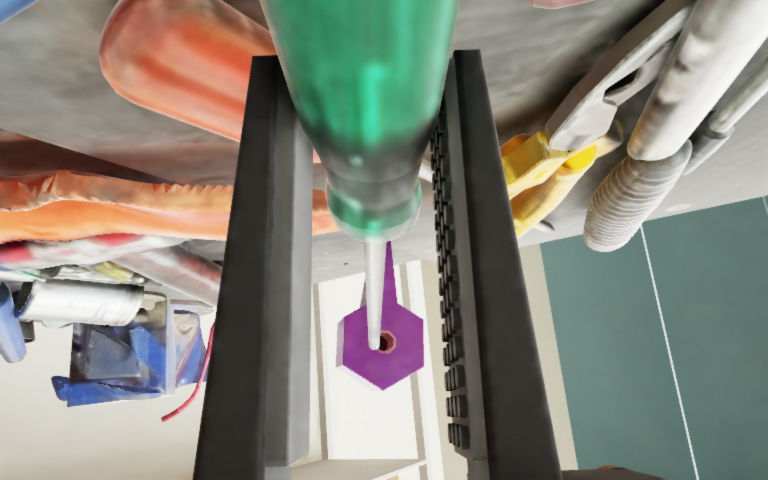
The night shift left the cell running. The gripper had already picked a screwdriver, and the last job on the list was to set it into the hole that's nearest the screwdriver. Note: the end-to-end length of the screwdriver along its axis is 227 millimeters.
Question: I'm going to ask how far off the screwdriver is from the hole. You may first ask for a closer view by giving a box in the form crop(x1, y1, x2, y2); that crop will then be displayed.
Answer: crop(320, 310, 420, 410)
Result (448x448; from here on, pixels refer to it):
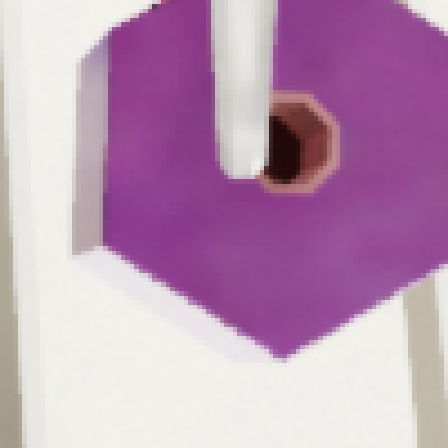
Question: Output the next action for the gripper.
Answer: Swing the screwdriver's rear end 11 degrees right and 9 degrees toward the bottom of the picture, pivoting on its leading end. Move the screwdriver 7 mm right and 3 mm toward the top of the picture. Then guide it straight in.
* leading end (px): (242,159)
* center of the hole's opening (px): (289,141)
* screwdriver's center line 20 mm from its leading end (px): (238,108)
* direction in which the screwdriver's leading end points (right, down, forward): [0.00, 0.43, 0.90]
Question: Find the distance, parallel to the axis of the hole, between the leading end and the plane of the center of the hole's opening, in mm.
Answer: Unclear from nearly end-on: probably 5 to 33 mm. A look from the side would help.
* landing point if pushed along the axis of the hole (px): (223,168)
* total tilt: 15 degrees
